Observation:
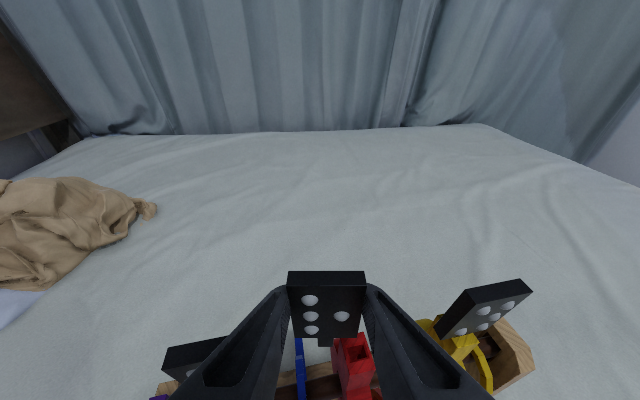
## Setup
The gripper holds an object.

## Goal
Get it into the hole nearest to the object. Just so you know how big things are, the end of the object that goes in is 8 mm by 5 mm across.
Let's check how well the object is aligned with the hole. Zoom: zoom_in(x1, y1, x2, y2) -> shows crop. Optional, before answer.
zoom_in(250, 250, 400, 400)
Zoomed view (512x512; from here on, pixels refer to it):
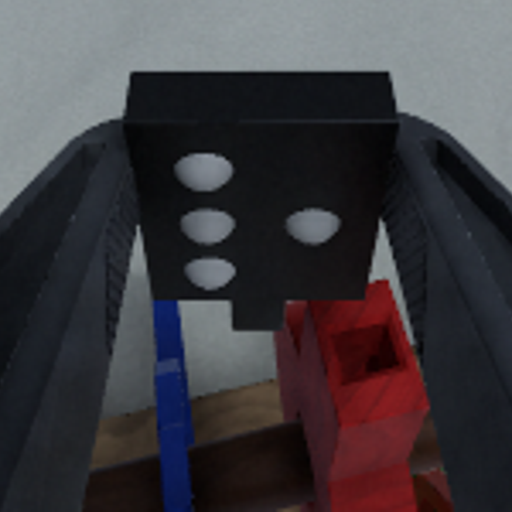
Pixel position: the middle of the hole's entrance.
(365, 347)
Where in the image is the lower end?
(257, 320)
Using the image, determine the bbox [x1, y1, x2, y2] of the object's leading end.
[234, 306, 280, 335]
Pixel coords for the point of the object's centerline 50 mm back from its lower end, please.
(260, 132)
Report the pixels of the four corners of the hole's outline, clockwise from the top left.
(327, 329), (388, 315), (404, 366), (341, 381)
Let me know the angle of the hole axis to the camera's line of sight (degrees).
21°
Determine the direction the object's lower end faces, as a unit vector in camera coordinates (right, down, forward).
[0.01, 0.82, 0.57]
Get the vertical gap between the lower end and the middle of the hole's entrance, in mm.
3.1 mm
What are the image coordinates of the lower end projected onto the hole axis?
(367, 339)
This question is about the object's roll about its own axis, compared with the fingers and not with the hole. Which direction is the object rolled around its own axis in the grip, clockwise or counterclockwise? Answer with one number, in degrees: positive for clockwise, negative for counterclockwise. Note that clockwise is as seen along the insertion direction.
0
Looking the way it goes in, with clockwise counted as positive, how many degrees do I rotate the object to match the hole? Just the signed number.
-11
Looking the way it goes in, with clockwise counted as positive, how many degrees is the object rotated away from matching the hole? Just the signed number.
+11
